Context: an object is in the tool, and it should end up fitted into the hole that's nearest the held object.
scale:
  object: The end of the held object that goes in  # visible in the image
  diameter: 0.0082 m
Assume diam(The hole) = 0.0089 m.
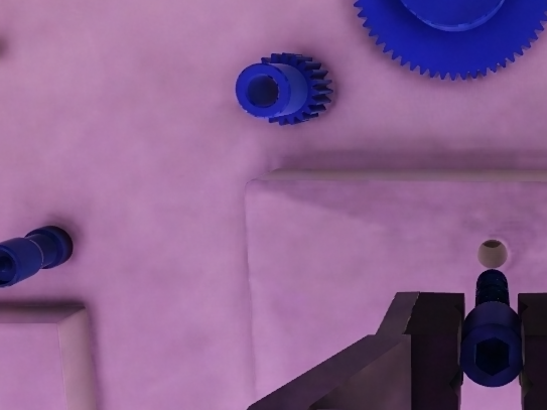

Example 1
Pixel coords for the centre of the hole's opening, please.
(492, 254)
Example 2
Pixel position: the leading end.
(491, 283)
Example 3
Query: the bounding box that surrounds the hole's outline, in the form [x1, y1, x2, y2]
[477, 240, 507, 268]
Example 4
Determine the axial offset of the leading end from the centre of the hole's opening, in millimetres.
16.3 mm
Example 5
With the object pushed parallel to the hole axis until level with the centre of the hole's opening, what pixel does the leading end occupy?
(491, 253)
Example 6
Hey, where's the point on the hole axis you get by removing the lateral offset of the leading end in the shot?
(493, 283)
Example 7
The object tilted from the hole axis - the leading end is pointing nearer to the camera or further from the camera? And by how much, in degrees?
further, 3 degrees
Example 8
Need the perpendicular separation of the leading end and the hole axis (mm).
0.4 mm
